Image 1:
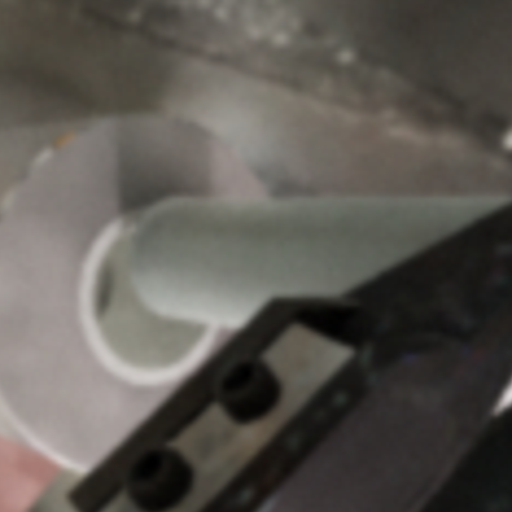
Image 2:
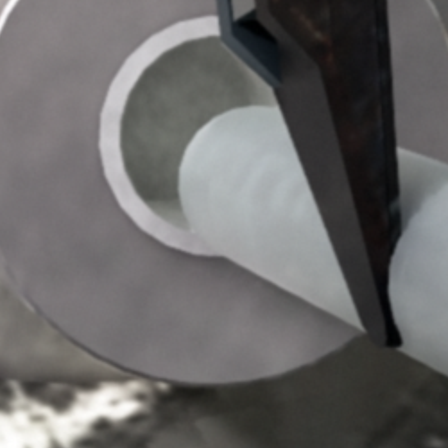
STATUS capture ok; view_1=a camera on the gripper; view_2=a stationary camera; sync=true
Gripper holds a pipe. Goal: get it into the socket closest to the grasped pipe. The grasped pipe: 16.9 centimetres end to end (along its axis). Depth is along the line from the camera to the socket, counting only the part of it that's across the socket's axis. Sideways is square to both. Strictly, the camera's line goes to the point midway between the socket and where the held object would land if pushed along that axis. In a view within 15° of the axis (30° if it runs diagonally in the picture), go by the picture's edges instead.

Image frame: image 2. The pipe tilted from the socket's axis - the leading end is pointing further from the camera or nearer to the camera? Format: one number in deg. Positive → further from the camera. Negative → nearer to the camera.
-1
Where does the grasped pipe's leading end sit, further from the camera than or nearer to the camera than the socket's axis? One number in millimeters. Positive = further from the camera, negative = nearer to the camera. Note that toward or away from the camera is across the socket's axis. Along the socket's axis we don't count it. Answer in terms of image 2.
+6
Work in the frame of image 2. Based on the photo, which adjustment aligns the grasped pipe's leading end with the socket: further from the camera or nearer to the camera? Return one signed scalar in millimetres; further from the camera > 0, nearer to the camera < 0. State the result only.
-6
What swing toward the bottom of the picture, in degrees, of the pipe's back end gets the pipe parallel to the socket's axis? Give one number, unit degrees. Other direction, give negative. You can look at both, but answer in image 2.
0
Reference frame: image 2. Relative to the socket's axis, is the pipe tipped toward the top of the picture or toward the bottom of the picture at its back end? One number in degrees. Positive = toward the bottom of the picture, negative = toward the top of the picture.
0
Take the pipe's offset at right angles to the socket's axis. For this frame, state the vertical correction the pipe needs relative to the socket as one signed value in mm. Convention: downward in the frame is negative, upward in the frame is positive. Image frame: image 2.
+4 mm
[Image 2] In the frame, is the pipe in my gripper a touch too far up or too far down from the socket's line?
down
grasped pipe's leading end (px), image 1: (173, 257)
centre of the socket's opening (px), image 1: (156, 296)
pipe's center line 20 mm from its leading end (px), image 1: (242, 262)
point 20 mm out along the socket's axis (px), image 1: (224, 306)
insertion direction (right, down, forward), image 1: [-0.68, -0.04, 0.73]
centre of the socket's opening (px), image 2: (222, 136)
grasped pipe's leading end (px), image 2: (258, 183)
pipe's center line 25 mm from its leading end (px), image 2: (314, 207)
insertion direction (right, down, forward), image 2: [-0.23, -0.11, 0.97]
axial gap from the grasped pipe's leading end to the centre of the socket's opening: 2 mm
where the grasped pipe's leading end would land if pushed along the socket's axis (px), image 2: (254, 181)
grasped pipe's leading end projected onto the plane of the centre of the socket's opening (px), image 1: (166, 256)
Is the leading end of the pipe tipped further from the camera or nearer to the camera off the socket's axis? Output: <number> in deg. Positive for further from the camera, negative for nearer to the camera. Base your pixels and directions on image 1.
+1
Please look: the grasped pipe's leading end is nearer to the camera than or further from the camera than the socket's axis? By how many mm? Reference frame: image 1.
1 mm further
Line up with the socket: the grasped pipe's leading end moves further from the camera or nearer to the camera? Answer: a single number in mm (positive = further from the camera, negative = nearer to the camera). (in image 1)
-1
